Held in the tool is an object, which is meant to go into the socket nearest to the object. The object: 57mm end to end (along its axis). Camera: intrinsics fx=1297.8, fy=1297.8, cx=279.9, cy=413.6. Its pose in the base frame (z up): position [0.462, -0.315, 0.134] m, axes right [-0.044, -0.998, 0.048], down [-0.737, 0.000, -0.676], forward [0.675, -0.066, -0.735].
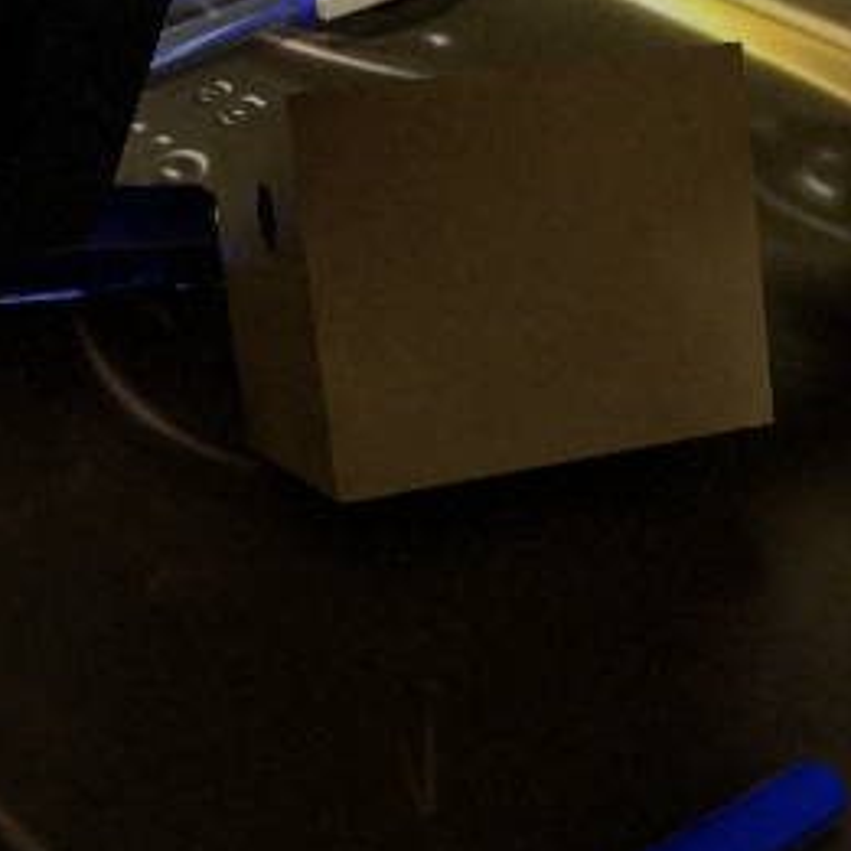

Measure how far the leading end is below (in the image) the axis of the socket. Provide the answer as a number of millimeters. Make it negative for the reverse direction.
-1.3
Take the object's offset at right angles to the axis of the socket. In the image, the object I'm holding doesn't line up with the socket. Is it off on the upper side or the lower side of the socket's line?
upper
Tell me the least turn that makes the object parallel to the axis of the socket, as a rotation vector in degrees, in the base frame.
[-8, -2, -1]
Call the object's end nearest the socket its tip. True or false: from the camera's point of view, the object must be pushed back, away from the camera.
False
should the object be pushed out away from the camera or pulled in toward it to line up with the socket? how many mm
pulled in toward the camera, 9.9 mm
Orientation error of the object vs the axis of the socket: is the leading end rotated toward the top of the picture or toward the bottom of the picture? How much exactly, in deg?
Down, 6 degrees
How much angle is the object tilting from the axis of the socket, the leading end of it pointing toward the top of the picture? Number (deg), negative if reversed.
-6
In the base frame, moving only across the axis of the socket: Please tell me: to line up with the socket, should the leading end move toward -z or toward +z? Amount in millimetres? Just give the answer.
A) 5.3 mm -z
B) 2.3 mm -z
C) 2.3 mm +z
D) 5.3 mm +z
D
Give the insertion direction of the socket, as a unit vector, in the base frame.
[0.22, -0.97, 0.00]
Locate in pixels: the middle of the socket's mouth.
(266,218)
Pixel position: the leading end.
(214,214)
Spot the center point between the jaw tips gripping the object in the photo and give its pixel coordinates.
(12,228)
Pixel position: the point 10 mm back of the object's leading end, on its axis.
(129,215)
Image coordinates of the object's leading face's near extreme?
(222,213)
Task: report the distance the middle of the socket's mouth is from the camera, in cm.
14.3 cm
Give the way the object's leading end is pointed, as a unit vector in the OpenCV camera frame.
[0.94, -0.07, 0.33]
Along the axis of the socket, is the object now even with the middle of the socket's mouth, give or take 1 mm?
No
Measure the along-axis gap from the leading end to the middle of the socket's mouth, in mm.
3.8 mm
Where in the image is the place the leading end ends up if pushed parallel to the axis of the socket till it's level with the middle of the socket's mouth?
(246,209)
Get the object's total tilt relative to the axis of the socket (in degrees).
9 degrees
